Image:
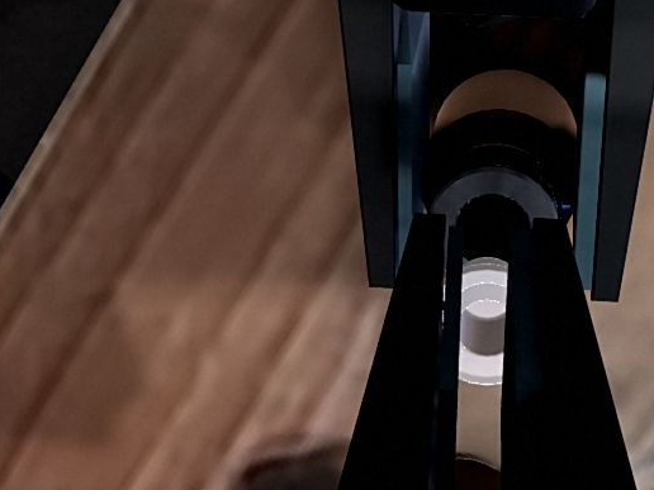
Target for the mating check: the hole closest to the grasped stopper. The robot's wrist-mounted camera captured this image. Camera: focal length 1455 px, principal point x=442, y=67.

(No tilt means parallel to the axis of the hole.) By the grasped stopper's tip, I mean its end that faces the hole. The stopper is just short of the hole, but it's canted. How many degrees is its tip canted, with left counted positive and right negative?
+3°
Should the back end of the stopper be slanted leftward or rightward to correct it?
It should be slanted leftward.
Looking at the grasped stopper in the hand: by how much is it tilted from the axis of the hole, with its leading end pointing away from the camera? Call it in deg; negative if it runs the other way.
-1
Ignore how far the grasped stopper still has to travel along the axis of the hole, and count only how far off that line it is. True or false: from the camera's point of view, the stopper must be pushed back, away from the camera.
False
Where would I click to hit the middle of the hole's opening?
x=492, y=231
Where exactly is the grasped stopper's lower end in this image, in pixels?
x=487, y=289
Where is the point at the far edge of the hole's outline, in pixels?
x=487, y=266
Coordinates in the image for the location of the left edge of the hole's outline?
x=454, y=226
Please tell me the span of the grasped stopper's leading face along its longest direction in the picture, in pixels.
72 px
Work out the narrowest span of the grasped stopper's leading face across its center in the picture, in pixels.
65 px
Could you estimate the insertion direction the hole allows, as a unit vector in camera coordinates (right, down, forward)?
[0.09, -0.26, 0.96]
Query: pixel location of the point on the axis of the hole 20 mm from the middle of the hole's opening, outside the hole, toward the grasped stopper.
x=484, y=287
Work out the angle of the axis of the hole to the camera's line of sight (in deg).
22 degrees
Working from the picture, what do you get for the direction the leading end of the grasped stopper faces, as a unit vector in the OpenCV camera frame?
[0.03, -0.28, 0.96]
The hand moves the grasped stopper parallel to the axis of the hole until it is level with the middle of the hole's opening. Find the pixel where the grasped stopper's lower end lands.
x=489, y=272
